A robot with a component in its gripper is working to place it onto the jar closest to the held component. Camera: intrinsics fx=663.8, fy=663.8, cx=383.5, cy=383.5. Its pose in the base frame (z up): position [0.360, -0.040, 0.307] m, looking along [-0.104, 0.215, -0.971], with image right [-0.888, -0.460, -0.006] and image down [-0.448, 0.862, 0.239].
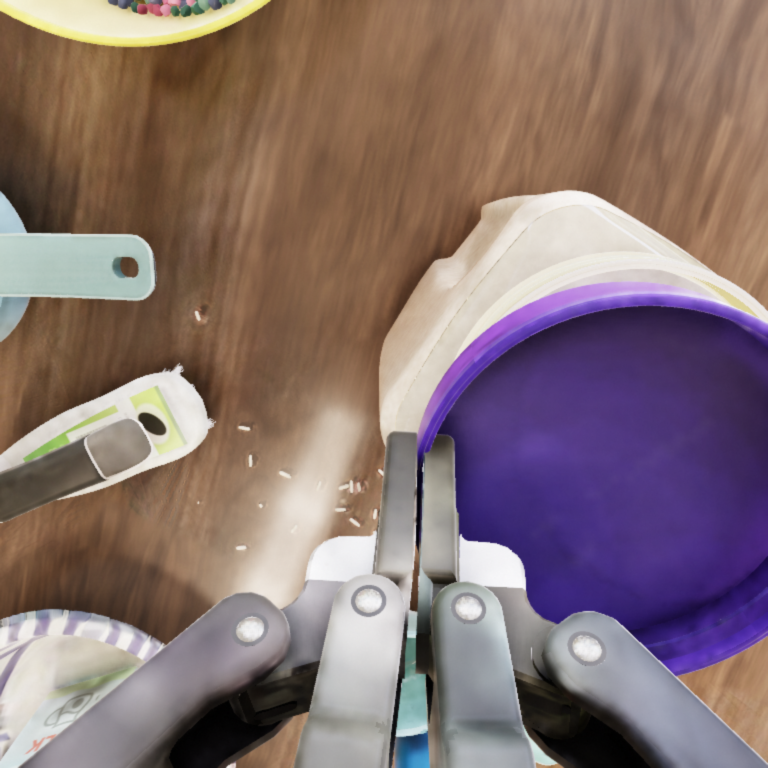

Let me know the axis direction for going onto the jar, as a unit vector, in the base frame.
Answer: [0.00, 0.00, -1.00]
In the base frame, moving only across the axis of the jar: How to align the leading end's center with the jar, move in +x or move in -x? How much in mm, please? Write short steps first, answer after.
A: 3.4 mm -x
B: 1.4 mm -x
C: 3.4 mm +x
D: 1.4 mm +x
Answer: Move right ≈ 6.7 mm, along [-0.89, -0.46, 0.00]
Move down in the image ≈ -5.5 mm, along [-0.46, 0.89, 0.00]
x: 6.7 × -0.89 + -5.5 × -0.46 = -3.4 mm
Answer: A
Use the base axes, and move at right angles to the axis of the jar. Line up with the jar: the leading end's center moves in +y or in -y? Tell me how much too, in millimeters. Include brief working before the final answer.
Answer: Move right ≈ 6.7 mm, along [-0.89, -0.46, 0.00]
Move down in the image ≈ -5.5 mm, along [-0.46, 0.89, 0.00]
y: 6.7 × -0.46 + -5.5 × 0.89 = -8.0 mm
Answer: -y, 8.0 mm
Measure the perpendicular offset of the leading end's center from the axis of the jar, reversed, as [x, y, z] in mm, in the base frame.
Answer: [-3.4, -8.0, 0.0]
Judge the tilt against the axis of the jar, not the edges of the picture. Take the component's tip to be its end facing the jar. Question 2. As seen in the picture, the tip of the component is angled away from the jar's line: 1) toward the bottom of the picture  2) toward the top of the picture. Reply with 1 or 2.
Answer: 2
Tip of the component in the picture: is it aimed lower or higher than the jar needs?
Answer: higher
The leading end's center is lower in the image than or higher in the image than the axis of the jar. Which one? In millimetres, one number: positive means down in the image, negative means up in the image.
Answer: 5.5
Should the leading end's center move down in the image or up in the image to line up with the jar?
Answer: up
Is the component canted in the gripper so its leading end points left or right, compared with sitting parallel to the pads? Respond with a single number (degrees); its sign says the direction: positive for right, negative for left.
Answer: 0
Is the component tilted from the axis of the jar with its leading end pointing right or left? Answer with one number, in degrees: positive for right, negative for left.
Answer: 2
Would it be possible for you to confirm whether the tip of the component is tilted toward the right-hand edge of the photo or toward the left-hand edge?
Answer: It is tilted toward the right-hand edge.
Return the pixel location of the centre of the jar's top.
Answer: (627, 441)
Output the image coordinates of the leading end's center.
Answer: (608, 473)
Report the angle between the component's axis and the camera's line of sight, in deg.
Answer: 32°
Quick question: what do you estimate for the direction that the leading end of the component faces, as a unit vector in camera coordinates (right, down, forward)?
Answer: [0.05, -0.34, 0.94]
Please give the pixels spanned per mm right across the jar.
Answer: 4.1
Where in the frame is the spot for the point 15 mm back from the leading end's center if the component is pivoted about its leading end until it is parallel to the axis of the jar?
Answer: (630, 499)
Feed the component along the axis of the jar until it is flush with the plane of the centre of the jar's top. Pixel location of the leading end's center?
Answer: (598, 462)
